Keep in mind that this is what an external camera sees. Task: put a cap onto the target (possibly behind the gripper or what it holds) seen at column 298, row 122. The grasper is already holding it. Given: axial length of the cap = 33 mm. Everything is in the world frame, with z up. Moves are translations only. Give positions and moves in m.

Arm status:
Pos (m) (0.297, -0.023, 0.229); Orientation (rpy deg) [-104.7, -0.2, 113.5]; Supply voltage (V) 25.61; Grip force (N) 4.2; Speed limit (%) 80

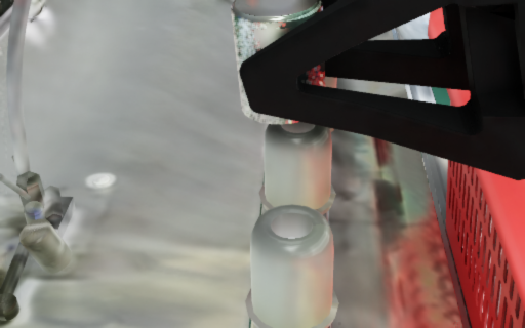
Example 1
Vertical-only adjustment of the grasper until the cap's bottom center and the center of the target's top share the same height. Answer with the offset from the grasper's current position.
(0.000, 0.000, -0.005)
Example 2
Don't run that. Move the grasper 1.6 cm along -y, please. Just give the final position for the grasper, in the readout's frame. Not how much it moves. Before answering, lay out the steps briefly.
Now at (0.297, -0.023, 0.229)
Move by (0.000, -0.016, 0.000)
x: 0.297 + 0.000 = 0.297
y: -0.023 - 0.016 = -0.039
z: 0.229 + 0.000 = 0.229
=> (0.297, -0.039, 0.229)
